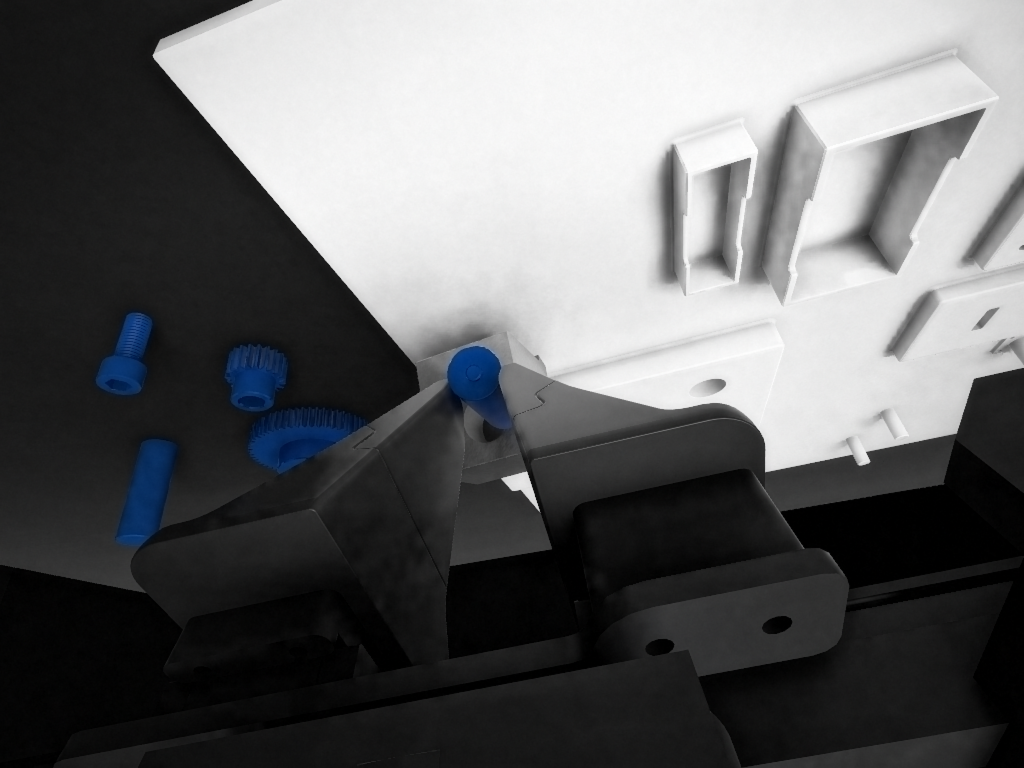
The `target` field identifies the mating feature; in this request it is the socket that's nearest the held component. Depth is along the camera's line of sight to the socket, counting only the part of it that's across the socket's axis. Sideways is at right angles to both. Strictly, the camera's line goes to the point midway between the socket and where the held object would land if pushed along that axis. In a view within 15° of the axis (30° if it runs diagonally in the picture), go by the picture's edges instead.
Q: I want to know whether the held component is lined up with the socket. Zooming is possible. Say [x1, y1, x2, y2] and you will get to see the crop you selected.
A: [350, 270, 570, 490]
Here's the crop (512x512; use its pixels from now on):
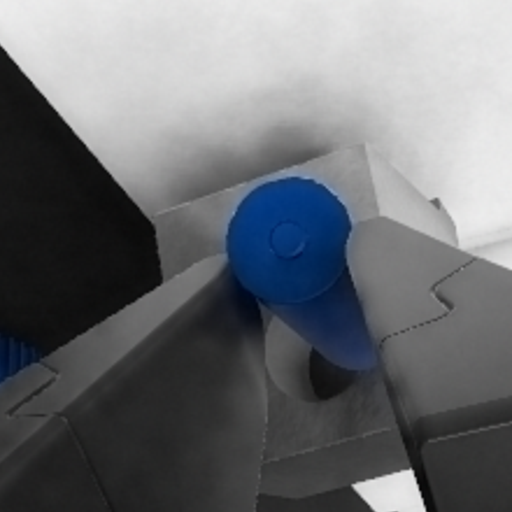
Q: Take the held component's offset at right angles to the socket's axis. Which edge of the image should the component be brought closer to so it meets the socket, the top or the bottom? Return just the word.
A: bottom
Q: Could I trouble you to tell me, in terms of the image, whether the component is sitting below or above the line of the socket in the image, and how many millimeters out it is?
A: Above, 5.9 mm
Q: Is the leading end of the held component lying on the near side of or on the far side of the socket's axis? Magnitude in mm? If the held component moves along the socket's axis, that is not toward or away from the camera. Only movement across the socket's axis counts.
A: near side, 5.4 mm
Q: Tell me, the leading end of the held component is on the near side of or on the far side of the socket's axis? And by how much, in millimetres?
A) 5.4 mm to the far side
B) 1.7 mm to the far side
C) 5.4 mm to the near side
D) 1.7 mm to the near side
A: C
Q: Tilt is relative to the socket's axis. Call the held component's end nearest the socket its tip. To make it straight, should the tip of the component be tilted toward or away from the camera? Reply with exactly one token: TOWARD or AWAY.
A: TOWARD
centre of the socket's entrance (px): (315, 344)
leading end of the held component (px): (358, 322)
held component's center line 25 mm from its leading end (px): (329, 287)
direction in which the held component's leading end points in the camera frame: [0.14, 0.23, 0.96]
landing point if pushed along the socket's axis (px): (362, 324)
